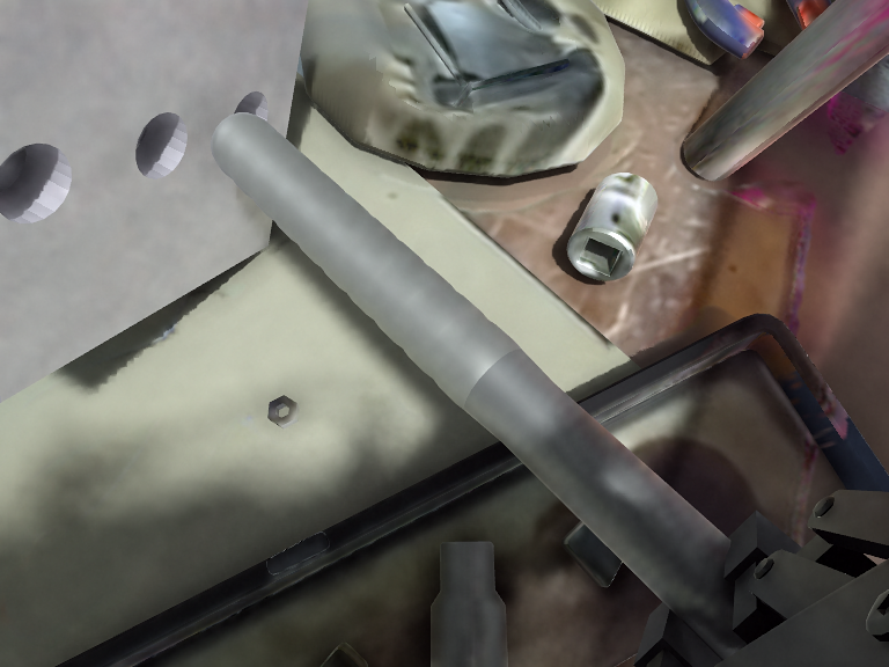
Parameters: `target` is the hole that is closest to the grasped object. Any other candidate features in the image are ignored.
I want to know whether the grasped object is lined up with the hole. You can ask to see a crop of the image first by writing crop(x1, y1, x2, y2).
crop(80, 0, 480, 400)
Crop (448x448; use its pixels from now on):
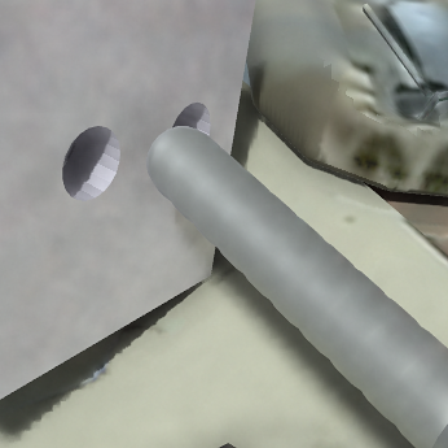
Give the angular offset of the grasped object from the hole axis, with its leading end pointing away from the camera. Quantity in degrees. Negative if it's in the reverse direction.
+17.8
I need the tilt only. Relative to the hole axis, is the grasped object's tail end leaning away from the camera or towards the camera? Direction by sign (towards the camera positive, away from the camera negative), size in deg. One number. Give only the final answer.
+17.8
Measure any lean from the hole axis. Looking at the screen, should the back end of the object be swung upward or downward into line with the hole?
upward
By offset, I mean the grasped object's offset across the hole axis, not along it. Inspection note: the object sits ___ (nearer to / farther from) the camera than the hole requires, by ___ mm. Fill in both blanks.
Farther from, 3.8 mm
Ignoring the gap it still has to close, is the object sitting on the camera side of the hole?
No
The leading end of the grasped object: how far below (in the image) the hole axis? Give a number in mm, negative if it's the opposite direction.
-10.7
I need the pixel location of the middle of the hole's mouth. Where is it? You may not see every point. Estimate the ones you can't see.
[92, 164]
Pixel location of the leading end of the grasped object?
[174, 154]
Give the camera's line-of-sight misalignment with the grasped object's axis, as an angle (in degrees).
41.3
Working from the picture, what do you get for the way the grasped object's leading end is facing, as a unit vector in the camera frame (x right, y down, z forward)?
[-0.67, -0.63, 0.39]
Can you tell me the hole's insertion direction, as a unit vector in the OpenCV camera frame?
[-0.88, -0.46, 0.13]
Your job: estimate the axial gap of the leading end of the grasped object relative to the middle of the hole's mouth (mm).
15.6
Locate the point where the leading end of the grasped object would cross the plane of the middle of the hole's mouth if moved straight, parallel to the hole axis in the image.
[120, 127]
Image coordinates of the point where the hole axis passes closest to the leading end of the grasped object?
[147, 192]
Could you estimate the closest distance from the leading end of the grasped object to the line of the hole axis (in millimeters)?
11.3
